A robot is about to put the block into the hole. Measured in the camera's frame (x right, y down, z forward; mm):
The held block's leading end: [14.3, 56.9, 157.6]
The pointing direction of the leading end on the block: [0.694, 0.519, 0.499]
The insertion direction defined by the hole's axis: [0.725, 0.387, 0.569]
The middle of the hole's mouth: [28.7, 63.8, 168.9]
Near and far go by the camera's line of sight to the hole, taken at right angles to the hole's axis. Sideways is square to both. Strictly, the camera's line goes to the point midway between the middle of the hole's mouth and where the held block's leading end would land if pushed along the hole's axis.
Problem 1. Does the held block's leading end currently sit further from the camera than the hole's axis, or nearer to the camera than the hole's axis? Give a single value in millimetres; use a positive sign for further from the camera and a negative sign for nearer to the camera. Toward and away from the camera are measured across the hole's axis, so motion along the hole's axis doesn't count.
0
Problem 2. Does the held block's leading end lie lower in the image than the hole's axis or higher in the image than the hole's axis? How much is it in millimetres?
1 mm lower
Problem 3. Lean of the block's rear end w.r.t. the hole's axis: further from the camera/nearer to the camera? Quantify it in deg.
1 degree further
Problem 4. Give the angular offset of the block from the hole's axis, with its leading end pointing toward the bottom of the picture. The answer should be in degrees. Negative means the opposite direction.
9
